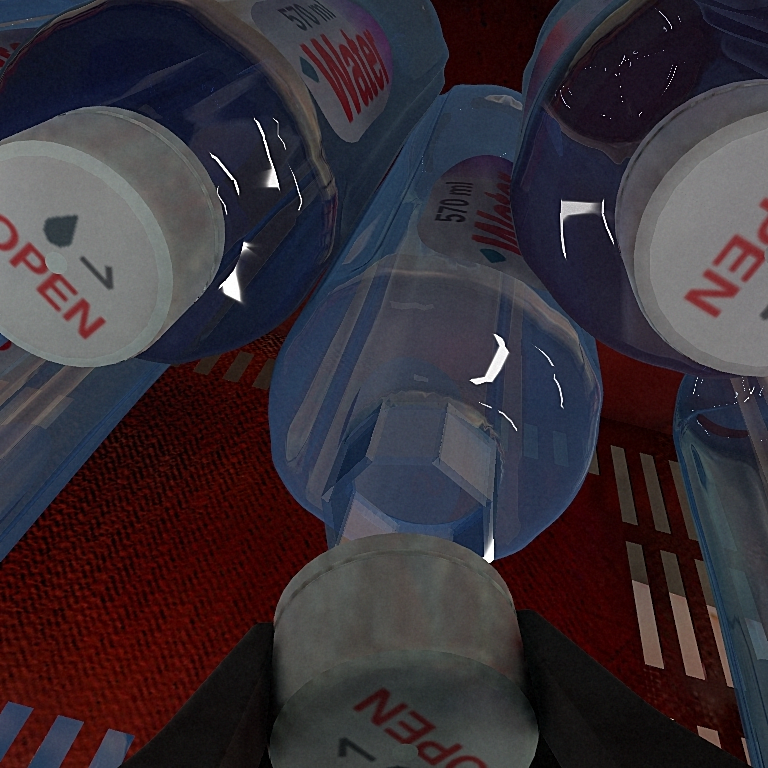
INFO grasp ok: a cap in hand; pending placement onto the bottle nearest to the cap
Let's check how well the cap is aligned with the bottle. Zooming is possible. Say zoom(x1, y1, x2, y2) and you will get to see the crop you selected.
zoom(80, 310, 520, 750)
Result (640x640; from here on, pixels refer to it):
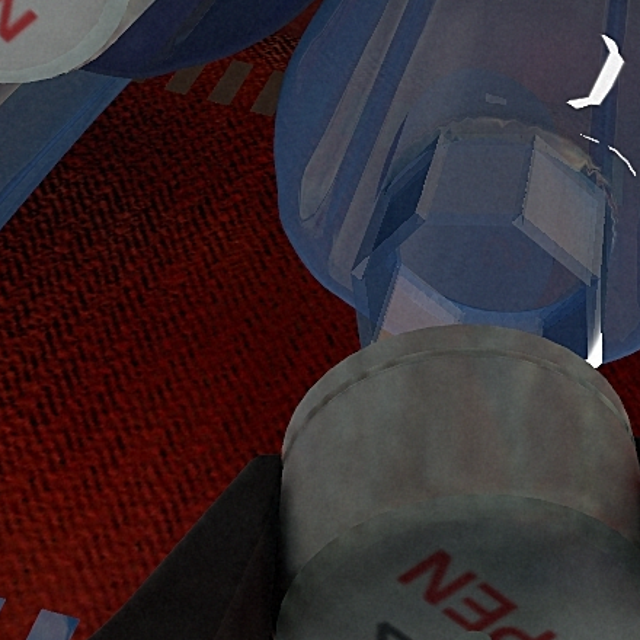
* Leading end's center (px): (457, 459)
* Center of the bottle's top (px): (476, 317)
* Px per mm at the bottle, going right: 10.0
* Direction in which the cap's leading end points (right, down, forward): [-0.05, -0.48, 0.88]
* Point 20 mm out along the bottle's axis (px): (446, 460)
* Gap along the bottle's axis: 14.9 mm
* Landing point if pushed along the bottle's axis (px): (478, 355)
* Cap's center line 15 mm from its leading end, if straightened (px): (431, 592)
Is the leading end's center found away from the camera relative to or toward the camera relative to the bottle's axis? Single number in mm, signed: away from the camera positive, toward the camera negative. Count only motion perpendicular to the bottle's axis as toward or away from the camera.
4.7
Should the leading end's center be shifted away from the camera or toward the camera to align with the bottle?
Toward
